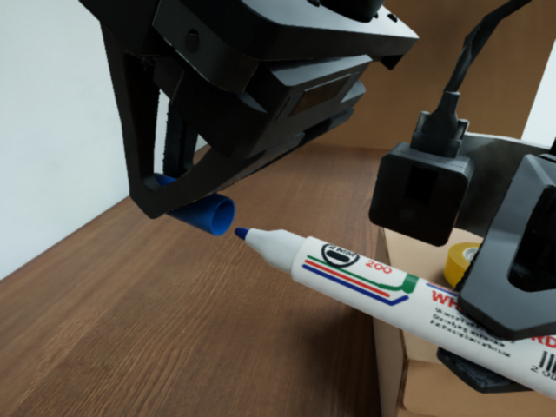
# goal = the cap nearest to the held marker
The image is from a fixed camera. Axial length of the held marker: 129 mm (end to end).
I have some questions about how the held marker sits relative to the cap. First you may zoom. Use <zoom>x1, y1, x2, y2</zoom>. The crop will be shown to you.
<zoom>170, 150, 320, 300</zoom>
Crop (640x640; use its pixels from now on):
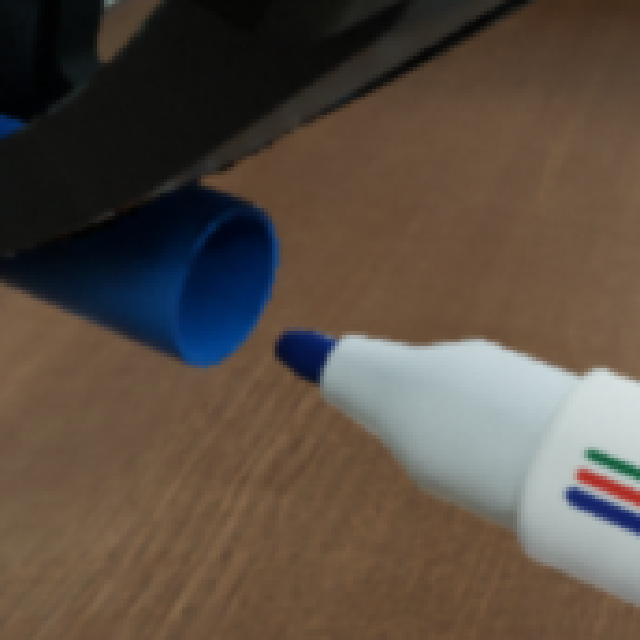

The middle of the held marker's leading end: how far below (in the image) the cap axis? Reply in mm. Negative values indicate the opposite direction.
+2.8

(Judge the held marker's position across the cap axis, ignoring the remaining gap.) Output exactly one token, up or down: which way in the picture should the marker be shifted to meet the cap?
up

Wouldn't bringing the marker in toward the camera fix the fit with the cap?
No

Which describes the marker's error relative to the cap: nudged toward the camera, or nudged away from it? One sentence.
It's nudged toward the camera.
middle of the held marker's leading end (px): (277, 341)
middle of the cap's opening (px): (226, 286)
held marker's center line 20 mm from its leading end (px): (481, 426)
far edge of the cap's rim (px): (263, 301)
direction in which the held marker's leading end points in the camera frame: [-0.85, -0.31, 0.42]
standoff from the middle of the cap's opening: 9.1 mm
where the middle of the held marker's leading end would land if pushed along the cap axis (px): (193, 307)
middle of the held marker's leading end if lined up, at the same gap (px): (310, 319)
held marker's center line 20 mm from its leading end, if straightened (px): (482, 424)
